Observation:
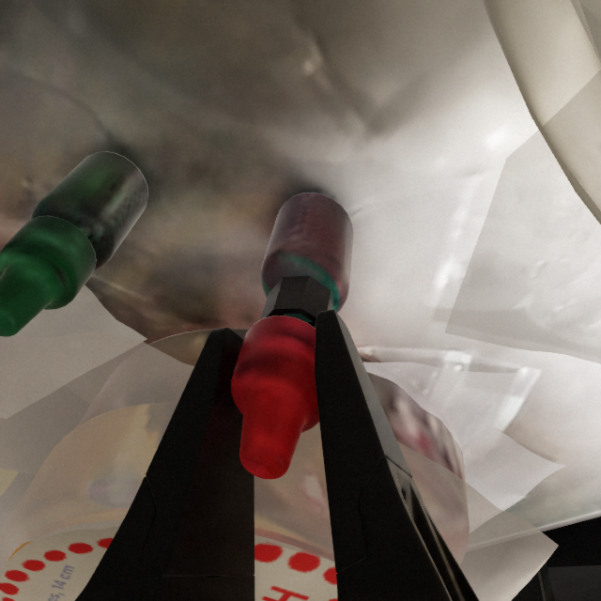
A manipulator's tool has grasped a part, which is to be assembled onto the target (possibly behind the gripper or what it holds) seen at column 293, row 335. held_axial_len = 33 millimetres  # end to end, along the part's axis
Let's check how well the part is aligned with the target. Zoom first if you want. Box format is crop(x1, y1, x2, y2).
crop(140, 250, 410, 520)
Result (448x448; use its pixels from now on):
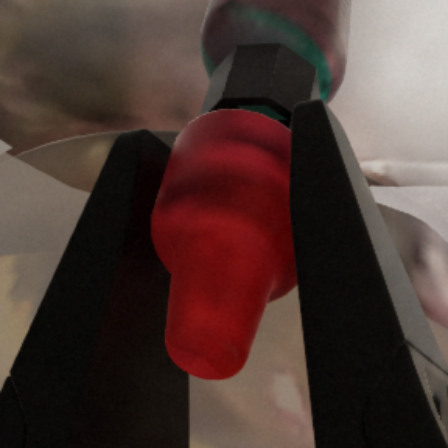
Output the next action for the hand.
Swing the part's tail end 4° away from the camera, pivoting on its leading end. Shift the part 1.6 mm towards the camera. Then guide it straight on.
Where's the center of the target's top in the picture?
(253, 142)
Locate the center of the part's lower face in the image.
(246, 168)
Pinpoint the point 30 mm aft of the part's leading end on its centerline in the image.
(200, 333)
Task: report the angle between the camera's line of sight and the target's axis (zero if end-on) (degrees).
42°
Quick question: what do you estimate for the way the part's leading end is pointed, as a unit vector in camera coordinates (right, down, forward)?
[0.16, -0.54, 0.82]
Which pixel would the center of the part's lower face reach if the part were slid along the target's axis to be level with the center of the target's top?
(251, 149)
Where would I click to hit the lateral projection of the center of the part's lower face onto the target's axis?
(249, 160)
